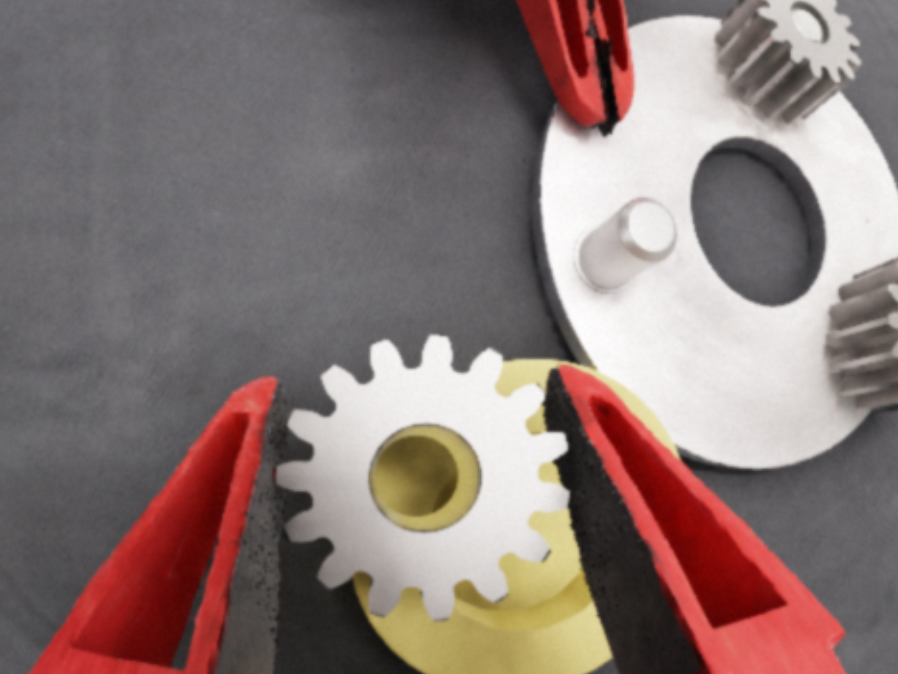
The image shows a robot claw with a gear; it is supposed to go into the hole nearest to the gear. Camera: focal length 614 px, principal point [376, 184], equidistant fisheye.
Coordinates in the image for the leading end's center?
[416, 476]
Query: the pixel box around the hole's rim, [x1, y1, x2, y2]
[426, 433, 628, 630]
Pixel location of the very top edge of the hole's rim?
[531, 431]
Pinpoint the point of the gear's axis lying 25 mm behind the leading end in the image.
[425, 478]
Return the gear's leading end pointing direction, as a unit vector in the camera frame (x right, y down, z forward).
[0.01, 0.45, 0.89]
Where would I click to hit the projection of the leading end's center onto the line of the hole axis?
[550, 543]
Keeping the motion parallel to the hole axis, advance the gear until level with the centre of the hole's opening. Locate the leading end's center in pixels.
[409, 471]
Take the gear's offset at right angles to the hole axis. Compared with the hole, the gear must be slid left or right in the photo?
Right
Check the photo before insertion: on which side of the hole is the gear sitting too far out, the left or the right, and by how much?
The left, 24.9 mm
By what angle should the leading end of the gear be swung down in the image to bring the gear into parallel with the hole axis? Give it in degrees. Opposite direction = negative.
-5
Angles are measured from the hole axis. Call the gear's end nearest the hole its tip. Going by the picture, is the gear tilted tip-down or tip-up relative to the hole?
tip-down
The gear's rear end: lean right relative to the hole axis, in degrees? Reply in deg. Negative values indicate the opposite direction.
-4
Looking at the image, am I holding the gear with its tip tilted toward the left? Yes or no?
No
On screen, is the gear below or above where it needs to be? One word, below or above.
above
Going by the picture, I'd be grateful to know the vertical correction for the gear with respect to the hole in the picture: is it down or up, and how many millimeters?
Down, 14.7 mm
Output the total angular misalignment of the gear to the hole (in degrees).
6 degrees
